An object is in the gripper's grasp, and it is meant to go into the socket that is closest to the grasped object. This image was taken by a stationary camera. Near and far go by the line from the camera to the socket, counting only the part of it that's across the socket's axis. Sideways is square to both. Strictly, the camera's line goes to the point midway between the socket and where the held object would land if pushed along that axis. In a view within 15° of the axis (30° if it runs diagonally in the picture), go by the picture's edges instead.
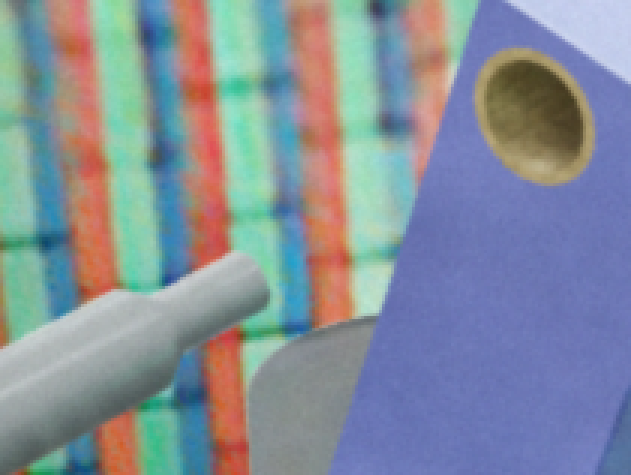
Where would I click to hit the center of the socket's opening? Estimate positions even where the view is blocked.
(533, 117)

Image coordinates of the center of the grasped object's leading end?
(248, 281)

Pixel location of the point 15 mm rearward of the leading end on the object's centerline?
(121, 349)

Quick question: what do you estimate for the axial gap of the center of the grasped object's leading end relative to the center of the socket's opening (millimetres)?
33

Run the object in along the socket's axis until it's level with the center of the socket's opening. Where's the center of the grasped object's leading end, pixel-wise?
(464, 148)

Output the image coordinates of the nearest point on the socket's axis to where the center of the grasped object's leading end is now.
(317, 250)

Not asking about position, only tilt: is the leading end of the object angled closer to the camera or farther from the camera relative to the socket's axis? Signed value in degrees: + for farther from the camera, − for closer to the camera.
-9

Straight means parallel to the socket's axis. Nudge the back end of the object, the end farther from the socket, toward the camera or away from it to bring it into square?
Toward the camera

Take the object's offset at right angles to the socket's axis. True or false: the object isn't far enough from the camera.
False

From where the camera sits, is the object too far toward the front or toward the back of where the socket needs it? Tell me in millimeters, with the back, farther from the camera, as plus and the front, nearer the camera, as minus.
+10 mm
